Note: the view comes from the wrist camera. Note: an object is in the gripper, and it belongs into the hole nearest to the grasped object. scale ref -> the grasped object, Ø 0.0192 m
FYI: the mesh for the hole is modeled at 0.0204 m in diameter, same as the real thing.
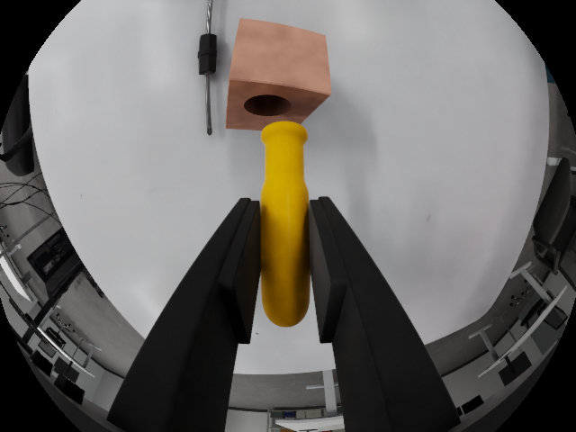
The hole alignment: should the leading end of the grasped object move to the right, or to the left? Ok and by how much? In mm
7.3 mm left
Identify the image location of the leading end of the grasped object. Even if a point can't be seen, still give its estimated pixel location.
[284, 132]
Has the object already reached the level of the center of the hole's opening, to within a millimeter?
No
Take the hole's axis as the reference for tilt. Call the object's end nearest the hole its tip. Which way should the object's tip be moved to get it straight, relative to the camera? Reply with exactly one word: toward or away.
toward
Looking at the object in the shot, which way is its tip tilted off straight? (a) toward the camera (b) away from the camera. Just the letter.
b
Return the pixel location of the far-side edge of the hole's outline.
[268, 116]
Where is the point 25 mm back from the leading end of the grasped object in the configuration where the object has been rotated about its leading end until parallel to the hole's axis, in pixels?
[283, 191]
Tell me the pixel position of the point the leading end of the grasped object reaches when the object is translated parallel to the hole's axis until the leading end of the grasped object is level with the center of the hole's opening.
[284, 106]
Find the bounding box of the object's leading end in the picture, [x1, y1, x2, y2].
[261, 119, 307, 142]
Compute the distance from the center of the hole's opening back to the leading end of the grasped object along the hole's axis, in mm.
12.4
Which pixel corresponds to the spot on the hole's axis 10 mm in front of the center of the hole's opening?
[266, 127]
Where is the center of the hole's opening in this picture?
[267, 106]
